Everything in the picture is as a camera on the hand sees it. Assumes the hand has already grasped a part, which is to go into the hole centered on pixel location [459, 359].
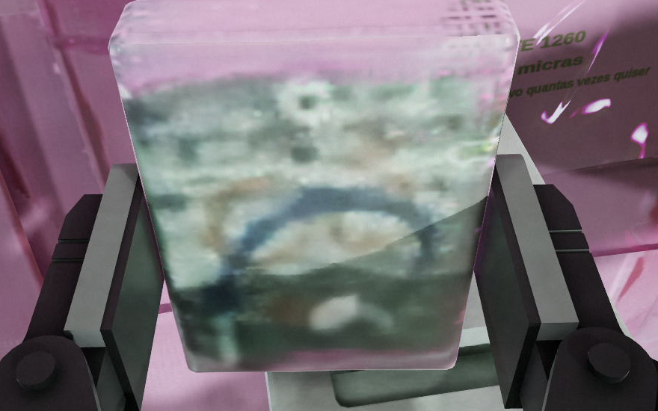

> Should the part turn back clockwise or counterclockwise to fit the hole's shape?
counterclockwise
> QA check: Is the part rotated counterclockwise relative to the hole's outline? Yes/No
No
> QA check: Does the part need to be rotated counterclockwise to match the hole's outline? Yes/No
Yes
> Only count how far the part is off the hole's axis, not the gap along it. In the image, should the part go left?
No
